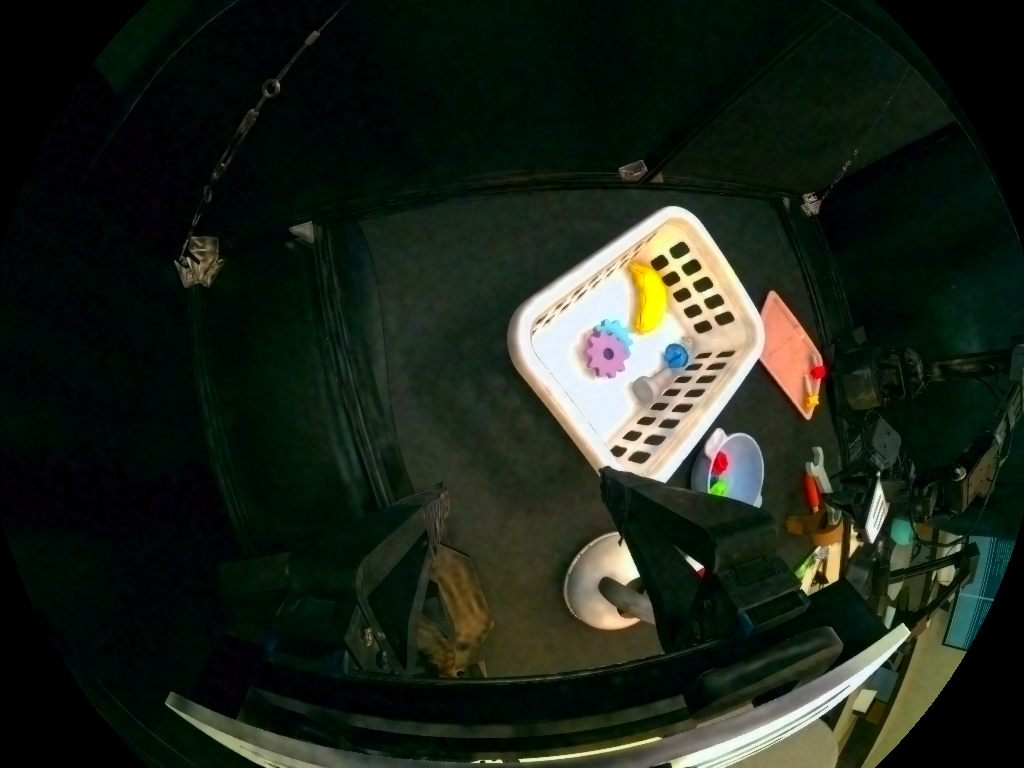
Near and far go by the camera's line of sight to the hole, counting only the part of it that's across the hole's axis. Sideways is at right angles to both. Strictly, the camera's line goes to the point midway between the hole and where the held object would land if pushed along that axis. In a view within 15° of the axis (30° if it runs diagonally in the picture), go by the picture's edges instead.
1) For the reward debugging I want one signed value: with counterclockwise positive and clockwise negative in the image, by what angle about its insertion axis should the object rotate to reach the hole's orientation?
7°

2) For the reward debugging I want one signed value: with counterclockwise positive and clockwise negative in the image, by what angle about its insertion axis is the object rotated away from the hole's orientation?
-7°

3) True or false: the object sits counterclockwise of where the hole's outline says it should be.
False.

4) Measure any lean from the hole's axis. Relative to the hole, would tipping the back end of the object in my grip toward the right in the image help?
Yes

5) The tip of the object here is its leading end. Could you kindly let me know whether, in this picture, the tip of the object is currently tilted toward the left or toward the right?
The tip is tilted toward the right.

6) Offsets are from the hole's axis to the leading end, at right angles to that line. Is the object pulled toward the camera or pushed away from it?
pulled

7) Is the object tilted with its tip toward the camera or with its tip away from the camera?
It's tilted 13° with its tip away from the camera.

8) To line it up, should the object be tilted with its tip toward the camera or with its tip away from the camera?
Tilt it 13° with its tip toward the camera.

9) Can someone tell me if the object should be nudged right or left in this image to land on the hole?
It should be nudged left.

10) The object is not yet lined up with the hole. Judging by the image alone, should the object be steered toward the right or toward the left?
Toward the left
